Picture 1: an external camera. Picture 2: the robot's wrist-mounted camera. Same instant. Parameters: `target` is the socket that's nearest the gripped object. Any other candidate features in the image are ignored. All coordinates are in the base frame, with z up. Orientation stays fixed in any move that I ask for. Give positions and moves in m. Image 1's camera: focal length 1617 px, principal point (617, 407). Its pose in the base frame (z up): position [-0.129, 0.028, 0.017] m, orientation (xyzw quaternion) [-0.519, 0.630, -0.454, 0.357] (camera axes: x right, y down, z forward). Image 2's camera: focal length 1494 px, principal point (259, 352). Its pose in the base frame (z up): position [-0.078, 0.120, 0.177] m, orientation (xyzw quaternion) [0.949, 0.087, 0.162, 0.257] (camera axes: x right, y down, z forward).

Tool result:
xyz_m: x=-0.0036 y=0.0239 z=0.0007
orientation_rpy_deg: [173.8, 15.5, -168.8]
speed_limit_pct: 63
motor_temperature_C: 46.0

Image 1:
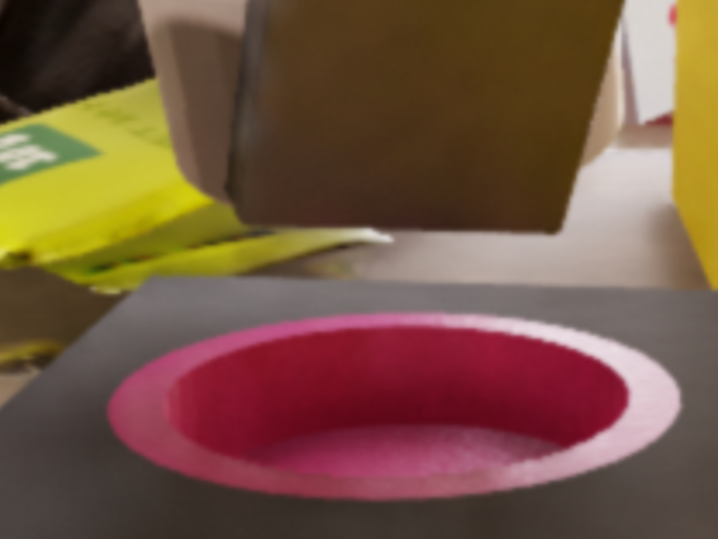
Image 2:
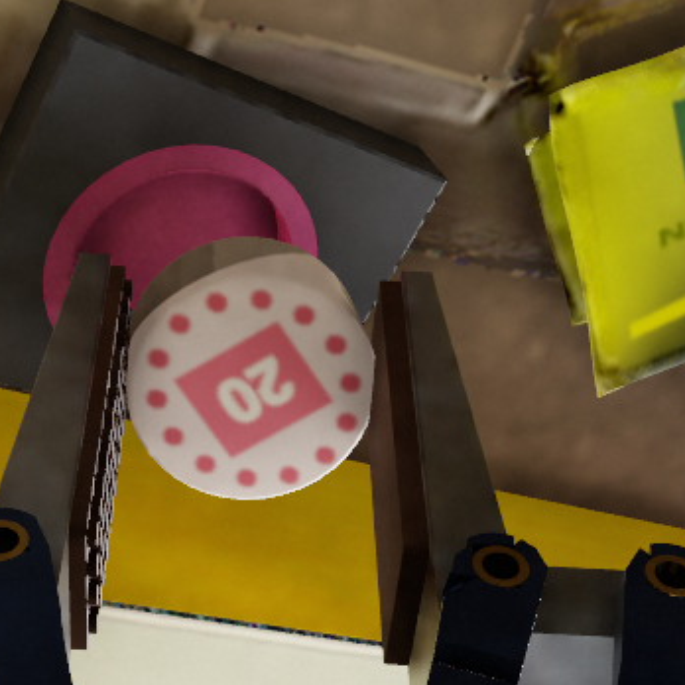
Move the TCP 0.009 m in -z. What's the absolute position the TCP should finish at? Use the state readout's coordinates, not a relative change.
x=-0.0036 y=0.0239 z=-0.0083
